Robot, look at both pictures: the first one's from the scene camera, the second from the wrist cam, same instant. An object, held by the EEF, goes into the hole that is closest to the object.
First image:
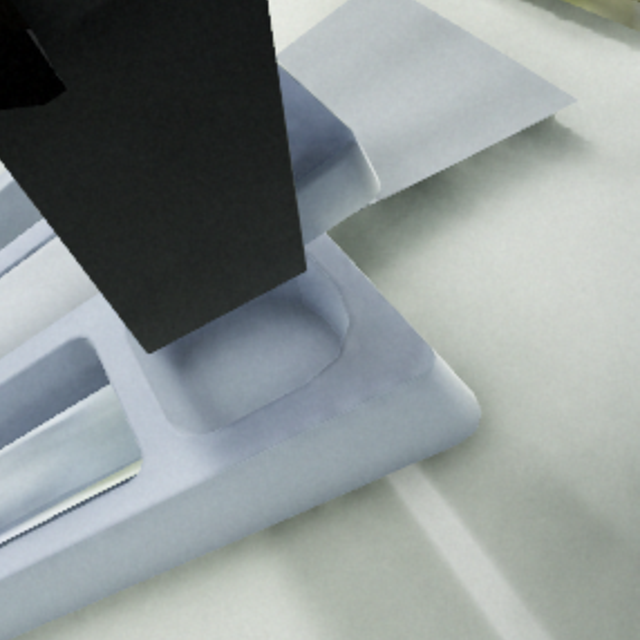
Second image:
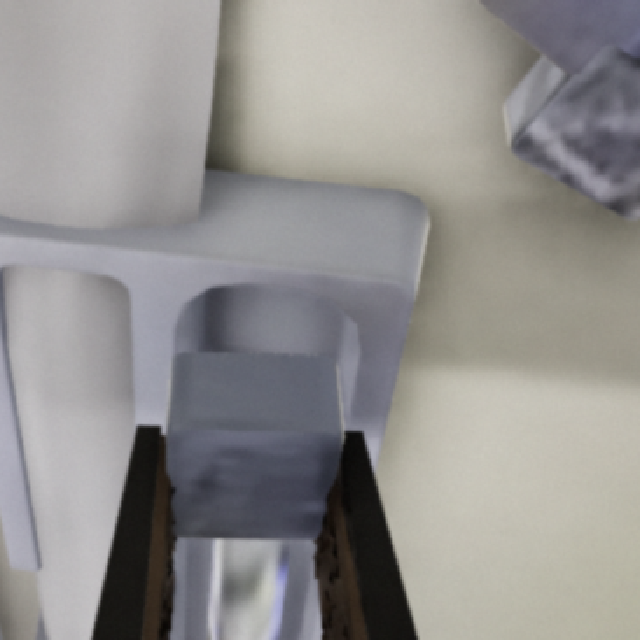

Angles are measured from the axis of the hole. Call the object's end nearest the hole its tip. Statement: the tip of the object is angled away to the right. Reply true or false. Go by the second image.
false

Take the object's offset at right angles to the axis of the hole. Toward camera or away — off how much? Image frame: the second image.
16.7 mm toward the camera.

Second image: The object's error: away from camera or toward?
Toward the camera.

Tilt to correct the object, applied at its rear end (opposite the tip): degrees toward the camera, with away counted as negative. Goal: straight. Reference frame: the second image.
5°
